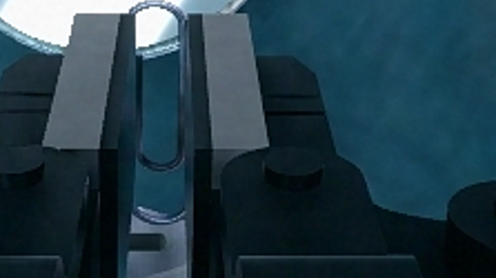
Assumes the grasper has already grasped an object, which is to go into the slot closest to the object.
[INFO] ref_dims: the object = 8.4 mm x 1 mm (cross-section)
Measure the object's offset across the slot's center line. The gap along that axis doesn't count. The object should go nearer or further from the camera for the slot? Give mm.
Nearer, 2 mm.
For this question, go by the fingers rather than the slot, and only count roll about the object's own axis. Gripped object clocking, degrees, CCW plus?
-6.3°
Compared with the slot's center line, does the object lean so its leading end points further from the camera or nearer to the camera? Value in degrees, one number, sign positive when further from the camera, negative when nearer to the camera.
0.4
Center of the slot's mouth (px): (117, 241)
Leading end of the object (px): (158, 224)
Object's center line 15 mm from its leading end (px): (159, 109)
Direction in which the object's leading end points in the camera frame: [-0.02, 0.94, 0.34]
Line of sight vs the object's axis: 60.4 deg
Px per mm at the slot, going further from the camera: 4.3
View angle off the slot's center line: 60.2 deg
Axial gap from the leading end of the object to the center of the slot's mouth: 1 mm
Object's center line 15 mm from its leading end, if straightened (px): (160, 109)
